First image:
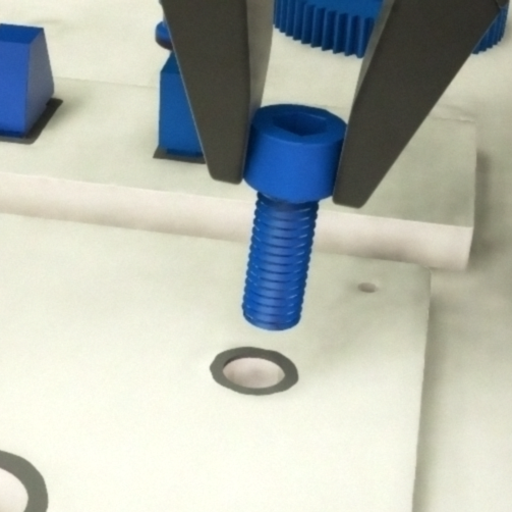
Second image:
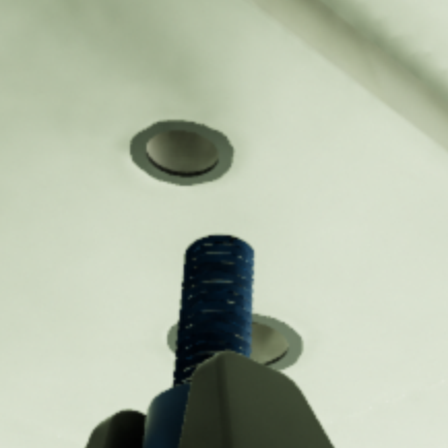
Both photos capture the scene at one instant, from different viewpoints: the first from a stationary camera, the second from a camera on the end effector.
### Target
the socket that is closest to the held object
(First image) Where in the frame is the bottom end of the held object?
(270, 314)
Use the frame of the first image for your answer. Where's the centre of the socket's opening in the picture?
(253, 370)
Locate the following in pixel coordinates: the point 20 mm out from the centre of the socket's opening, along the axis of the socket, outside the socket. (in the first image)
(263, 248)
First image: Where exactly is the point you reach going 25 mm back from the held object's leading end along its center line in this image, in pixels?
(296, 144)
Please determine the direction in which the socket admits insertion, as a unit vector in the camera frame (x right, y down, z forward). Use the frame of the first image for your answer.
[-0.04, 0.83, 0.56]
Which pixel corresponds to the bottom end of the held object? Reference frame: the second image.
(219, 253)
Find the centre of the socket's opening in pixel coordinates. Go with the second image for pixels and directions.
(182, 154)
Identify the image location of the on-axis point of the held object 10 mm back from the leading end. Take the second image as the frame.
(215, 326)
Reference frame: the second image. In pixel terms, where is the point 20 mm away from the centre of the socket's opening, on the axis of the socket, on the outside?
(163, 293)
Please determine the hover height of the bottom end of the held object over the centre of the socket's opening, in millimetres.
13.0 mm
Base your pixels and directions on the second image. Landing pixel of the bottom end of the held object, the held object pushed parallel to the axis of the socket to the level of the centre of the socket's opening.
(227, 166)
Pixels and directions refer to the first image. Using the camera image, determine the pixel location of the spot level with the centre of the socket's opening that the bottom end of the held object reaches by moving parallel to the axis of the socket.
(264, 393)
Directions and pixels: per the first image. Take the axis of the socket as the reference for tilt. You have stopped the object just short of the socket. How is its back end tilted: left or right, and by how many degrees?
Right, 3°
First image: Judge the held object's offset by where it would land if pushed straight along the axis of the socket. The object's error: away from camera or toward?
Toward the camera.
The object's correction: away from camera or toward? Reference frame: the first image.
Away from the camera.
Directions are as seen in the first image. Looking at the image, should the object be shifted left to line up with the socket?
Yes
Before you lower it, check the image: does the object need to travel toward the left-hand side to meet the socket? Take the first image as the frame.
Yes
